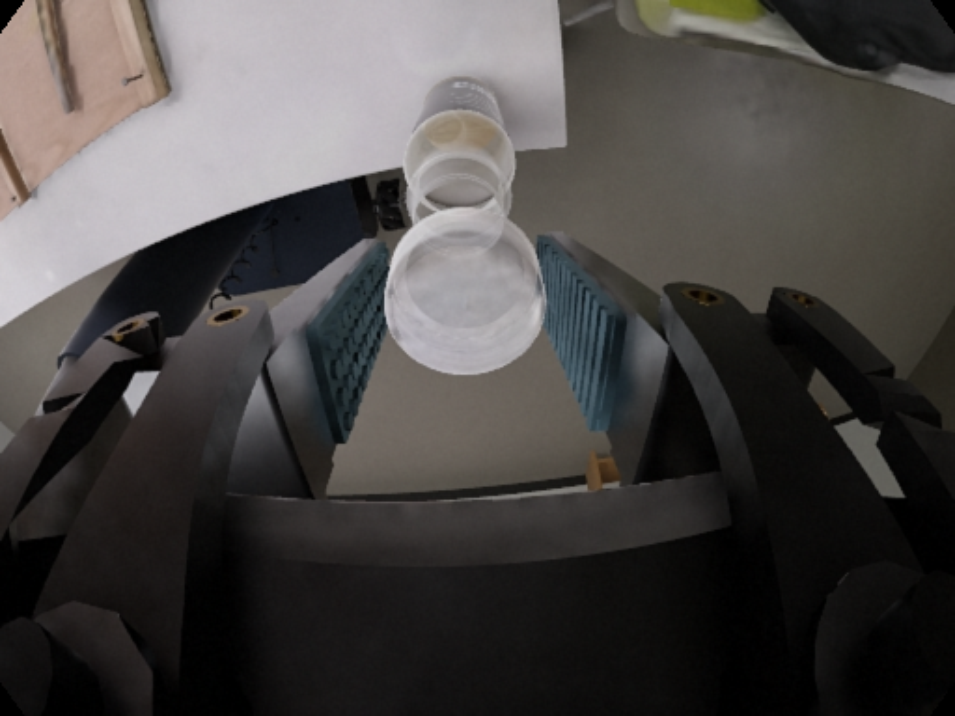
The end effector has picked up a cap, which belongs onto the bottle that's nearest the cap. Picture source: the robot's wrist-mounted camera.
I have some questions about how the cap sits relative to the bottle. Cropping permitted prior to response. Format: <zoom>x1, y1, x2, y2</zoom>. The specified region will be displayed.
<zoom>350, 110, 610, 370</zoom>
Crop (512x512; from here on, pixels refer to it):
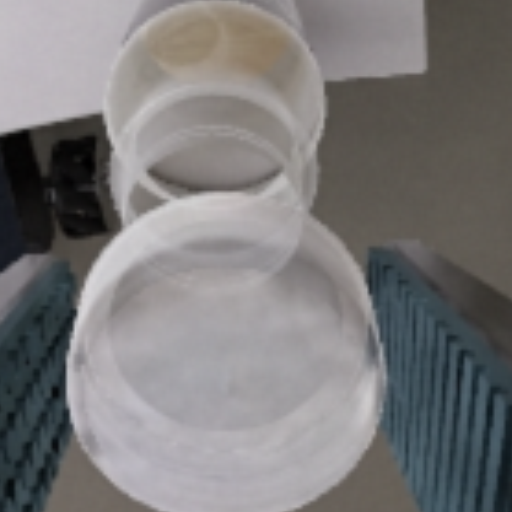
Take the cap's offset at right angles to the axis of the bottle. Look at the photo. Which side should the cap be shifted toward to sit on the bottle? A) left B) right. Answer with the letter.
A
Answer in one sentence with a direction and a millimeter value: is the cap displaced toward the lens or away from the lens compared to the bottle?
It is displaced 1.6 mm toward the lens.
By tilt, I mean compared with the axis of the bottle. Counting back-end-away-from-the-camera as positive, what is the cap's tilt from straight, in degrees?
-12.0 degrees
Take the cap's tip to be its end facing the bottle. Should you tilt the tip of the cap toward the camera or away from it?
toward
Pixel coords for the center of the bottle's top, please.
[213, 216]
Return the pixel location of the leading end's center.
[225, 331]
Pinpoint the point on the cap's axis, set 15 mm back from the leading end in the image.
[225, 381]
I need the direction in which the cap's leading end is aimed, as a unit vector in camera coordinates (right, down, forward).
[-0.03, -0.59, 0.80]
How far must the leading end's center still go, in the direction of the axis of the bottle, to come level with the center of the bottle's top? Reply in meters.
0.0379 m
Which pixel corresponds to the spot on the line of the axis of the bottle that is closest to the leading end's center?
[214, 340]
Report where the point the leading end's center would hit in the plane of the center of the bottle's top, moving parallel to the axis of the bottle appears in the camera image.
[222, 208]
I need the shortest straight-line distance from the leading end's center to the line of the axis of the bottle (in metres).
0.0023
